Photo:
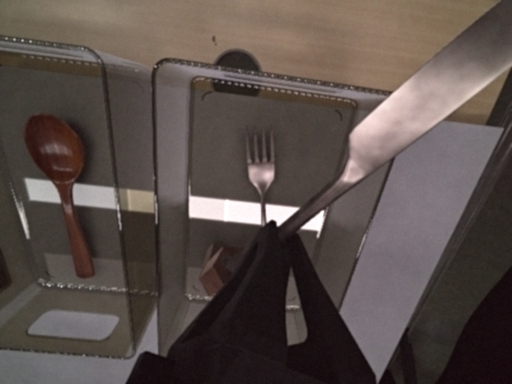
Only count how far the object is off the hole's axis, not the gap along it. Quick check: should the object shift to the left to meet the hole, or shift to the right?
It should shift to the right.

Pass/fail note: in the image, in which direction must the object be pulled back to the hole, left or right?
Right

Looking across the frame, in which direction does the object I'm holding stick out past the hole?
To the left.

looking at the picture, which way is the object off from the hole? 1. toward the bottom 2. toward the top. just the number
1

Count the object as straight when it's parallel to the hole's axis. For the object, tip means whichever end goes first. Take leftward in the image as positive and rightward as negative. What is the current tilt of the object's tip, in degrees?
6.5°

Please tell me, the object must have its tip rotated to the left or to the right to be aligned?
To the right.

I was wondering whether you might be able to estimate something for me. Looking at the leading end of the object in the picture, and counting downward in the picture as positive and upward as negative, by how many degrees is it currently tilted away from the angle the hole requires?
+8.7°
